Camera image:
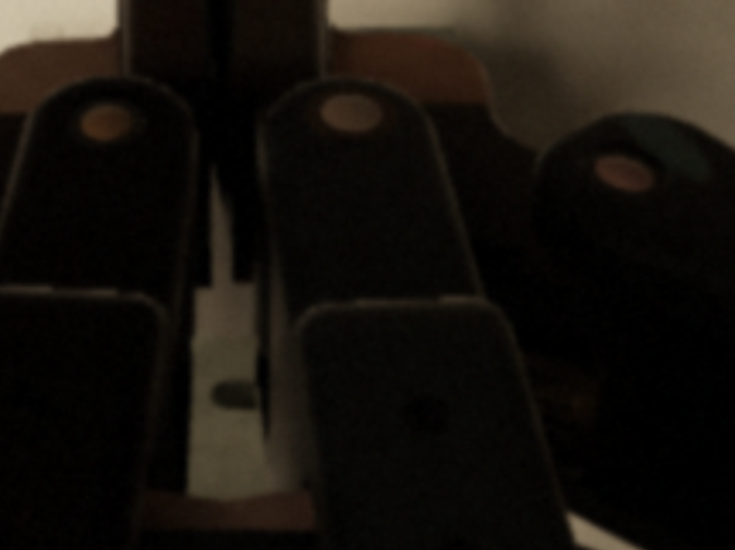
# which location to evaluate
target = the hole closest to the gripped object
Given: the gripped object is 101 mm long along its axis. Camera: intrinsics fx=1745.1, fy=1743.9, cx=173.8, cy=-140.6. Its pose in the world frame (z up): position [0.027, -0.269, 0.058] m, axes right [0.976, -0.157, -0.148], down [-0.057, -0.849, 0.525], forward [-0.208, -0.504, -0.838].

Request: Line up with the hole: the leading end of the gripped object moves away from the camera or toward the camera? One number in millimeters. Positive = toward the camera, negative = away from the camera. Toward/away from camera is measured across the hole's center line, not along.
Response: -3
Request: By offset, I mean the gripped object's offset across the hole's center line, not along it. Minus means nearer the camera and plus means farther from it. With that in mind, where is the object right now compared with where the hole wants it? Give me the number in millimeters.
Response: -3 mm
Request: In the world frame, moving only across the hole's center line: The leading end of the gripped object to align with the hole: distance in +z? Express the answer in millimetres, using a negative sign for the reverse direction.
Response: -3
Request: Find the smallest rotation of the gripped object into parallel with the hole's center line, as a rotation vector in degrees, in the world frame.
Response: [5, 0, 9]
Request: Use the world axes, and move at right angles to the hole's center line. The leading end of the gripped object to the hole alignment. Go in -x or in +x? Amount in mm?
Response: 0 mm
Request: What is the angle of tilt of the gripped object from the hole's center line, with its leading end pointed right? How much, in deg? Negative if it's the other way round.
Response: -10
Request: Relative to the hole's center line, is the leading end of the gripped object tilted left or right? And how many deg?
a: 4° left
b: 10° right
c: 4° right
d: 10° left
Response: d
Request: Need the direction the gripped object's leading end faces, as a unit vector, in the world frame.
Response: [-0.15, -0.99, 0.08]
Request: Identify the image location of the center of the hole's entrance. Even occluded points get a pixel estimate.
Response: [246, 395]
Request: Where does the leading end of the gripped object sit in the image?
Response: [224, 335]
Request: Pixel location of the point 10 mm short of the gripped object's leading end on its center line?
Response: [226, 259]
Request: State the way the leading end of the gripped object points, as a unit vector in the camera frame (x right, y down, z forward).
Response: [0.00, 0.89, 0.46]
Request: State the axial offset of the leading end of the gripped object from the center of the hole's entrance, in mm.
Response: 12 mm
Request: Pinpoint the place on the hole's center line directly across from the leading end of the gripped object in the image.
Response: [230, 314]
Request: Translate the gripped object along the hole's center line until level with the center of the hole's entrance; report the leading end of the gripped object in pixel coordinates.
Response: [241, 416]
